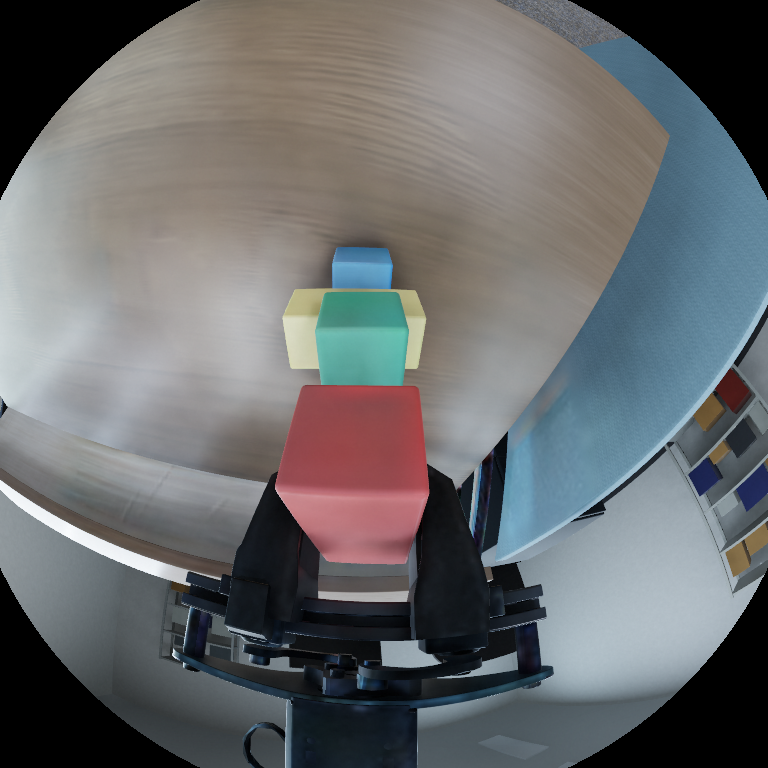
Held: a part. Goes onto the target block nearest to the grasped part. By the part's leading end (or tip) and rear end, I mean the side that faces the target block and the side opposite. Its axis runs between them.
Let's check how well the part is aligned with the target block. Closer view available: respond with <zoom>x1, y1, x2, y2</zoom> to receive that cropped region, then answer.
<zoom>230, 240, 580, 590</zoom>
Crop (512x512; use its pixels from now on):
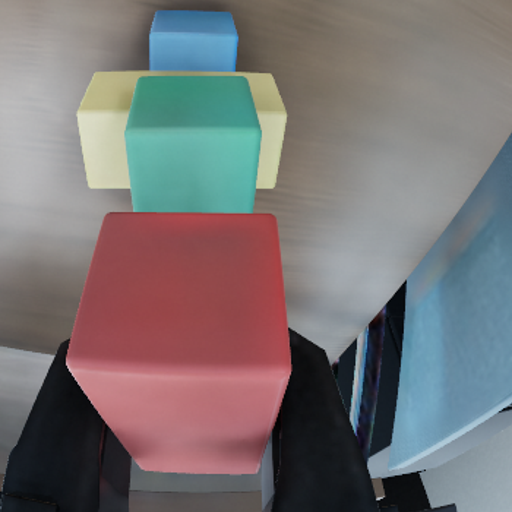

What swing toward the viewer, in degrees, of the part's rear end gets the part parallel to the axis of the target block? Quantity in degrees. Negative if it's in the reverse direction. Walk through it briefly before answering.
If it were straight, the part would be seen about 56° from end-on
It's seen about 57° from end-on
Its rear end leans 57 - 56 = 1° away from the viewer, so its leading end points toward the viewer
Answer: 1

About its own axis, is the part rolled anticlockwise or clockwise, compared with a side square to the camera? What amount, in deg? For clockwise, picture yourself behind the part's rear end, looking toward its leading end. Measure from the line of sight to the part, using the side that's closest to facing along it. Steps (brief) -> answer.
Across its leading end, its midline runs from (131, 309) to (264, 312)
Square to the camera, that would run from (131, 306) to (264, 315)
So it's rolled about 5° anticlockwise
Answer: anticlockwise, 5°

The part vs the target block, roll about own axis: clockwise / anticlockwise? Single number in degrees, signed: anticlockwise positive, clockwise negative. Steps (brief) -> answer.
Across its leading end, its midline runs from (131, 309) to (264, 312)
Matched to the target block, that would run from (131, 307) to (264, 313)
So it's rolled about 3° anticlockwise
Answer: 3

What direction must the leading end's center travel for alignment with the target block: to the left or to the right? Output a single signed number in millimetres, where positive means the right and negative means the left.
-0.4
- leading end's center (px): (197, 311)
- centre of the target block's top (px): (193, 232)
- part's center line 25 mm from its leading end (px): (191, 419)
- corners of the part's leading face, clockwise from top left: (103, 208), (277, 209), (256, 371), (150, 369)
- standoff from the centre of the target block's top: 24.4 mm
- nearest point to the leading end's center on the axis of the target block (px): (195, 311)
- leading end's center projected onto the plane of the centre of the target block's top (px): (195, 232)
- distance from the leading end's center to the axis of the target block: 0.4 mm
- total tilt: 5°
